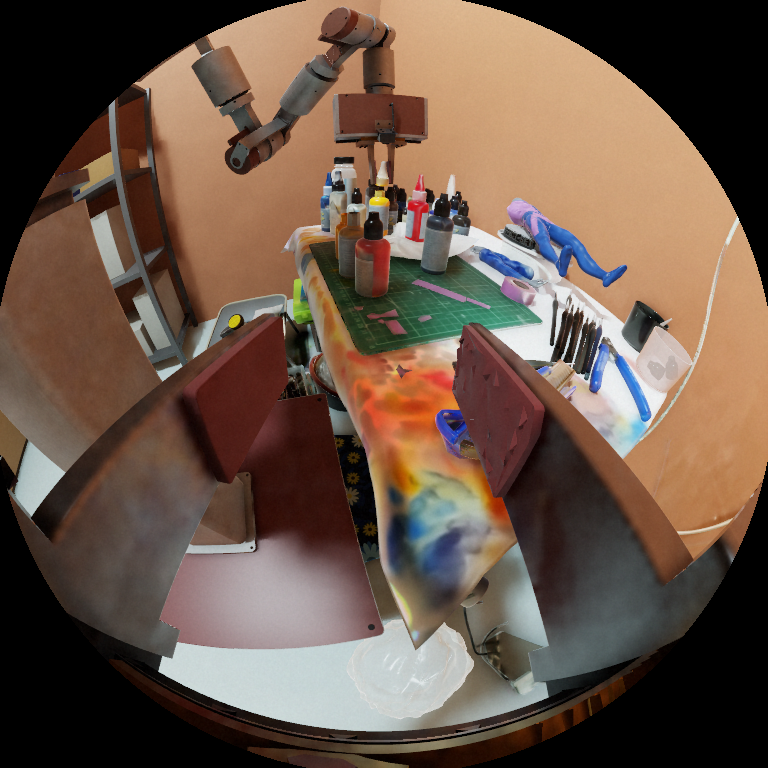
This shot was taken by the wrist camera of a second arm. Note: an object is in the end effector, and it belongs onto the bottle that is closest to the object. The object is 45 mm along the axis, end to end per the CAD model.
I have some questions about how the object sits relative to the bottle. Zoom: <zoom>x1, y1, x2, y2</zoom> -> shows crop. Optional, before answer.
<zoom>330, 120, 430, 220</zoom>
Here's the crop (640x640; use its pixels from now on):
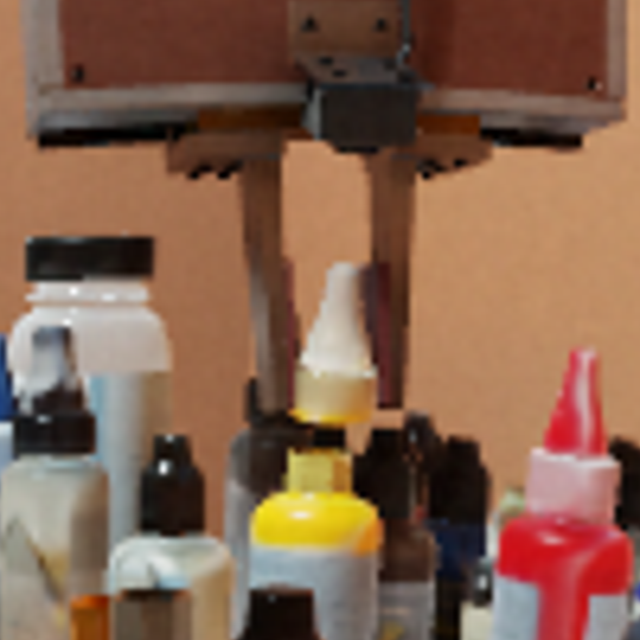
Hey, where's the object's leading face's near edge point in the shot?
(330, 425)
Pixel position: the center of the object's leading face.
(331, 415)
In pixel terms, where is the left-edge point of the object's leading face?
(289, 412)
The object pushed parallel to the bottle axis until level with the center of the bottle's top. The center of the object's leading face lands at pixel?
(329, 450)
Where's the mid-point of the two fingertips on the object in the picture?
(331, 406)
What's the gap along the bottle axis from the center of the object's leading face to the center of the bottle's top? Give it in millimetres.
10.3 mm
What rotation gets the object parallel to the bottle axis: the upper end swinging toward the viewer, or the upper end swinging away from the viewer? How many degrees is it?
Away, 9°
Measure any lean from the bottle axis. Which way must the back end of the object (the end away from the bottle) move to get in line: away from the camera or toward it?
Away from the camera
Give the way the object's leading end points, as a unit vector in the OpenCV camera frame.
[-0.09, 0.55, 0.83]
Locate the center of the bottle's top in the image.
(320, 453)
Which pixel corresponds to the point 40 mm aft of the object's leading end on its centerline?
(344, 282)
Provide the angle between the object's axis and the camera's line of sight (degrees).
76°
